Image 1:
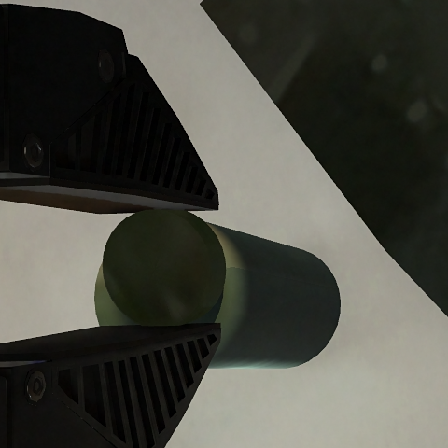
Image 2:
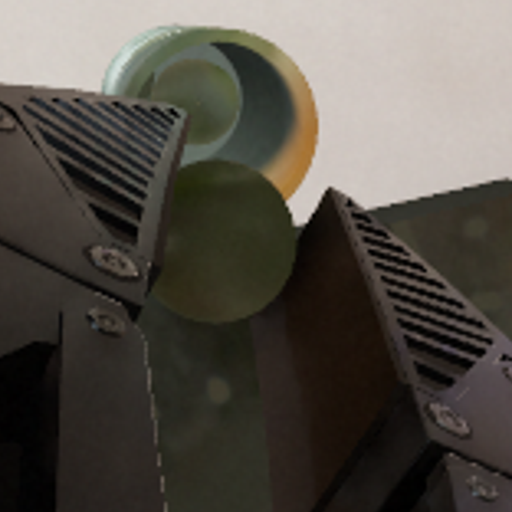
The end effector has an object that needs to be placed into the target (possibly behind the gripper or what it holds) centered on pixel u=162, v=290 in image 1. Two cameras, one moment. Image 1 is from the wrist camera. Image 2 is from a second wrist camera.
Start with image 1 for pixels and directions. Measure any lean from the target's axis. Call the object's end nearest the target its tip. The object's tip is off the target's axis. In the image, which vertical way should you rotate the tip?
Down

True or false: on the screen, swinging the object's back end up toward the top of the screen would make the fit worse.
False

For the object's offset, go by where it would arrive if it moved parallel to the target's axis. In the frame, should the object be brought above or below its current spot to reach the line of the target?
Below

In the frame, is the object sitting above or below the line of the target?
Above

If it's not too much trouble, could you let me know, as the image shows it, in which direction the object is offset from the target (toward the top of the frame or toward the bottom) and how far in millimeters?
Toward the top of the frame, 5.9 mm

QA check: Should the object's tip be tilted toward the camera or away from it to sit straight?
The tip should be tilted 2° toward the camera.

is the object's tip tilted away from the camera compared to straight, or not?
yes

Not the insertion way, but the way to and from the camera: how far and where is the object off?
14.5 mm too close to the camera
